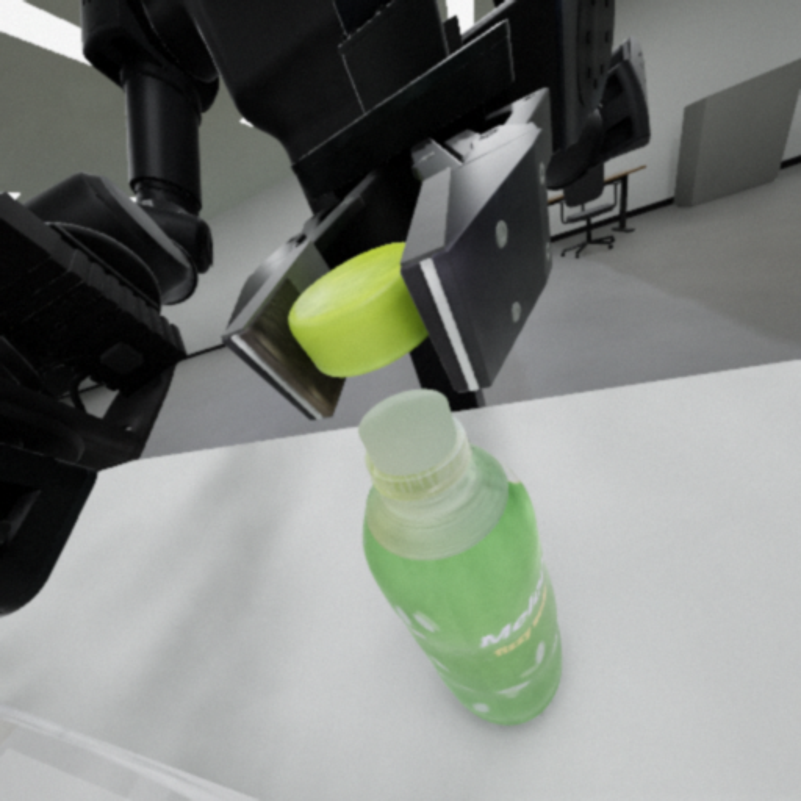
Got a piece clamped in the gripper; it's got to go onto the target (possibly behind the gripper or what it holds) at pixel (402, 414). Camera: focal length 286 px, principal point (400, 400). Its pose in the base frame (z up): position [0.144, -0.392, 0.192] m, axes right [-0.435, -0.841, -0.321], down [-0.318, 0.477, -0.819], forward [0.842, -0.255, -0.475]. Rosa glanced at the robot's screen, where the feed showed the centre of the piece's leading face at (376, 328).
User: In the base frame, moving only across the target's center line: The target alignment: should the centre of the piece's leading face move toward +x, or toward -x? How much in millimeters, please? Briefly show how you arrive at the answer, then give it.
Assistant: Move to the right ≈ -2.0 mm, along [-0.29, -0.96, 0.00]
Move away from the viewer ≈ 4.4 mm, along [0.96, -0.29, 0.00]
x: -2.0 × -0.29 + 4.4 × 0.96 = 4.8 mm
Answer: +x, 4.8 mm
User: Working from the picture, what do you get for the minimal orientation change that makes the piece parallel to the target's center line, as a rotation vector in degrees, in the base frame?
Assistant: [10, 9, 0]
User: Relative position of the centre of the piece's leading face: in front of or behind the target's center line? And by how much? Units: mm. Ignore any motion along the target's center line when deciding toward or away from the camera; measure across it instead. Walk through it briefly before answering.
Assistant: Leading end at (376, 328), target at (402, 414)
Gap along the axis ≈ 25.6 mm
Pushed straight on, it lands at (412, 420)
Its miss has a component of 8.7 px toward the viewer
Scale that way ≈ 1.98 px/mm
Offset = 8.7 / 1.98 = 4.4 mm
Answer: In front, 4.4 mm
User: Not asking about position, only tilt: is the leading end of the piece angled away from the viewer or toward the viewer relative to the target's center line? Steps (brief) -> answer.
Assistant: If it were straight, the piece would be seen about 76° from end-on
It's seen about 65° from end-on
Its back end leans 76 - 65 = 11° toward the viewer, so its leading end points away from the viewer
Answer: Away
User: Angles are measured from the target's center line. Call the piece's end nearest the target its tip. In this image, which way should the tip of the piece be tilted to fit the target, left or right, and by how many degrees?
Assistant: Left, 7 degrees
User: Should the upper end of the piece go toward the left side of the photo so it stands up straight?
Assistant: No
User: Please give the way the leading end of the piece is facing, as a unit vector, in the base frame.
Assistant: [0.16, -0.18, -0.97]
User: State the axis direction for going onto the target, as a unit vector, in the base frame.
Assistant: [0.00, 0.00, -1.00]
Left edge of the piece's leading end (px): (316, 360)
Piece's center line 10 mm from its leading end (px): (354, 286)
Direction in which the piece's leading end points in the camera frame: [0.40, 0.66, 0.64]
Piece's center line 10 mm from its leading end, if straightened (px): (359, 281)
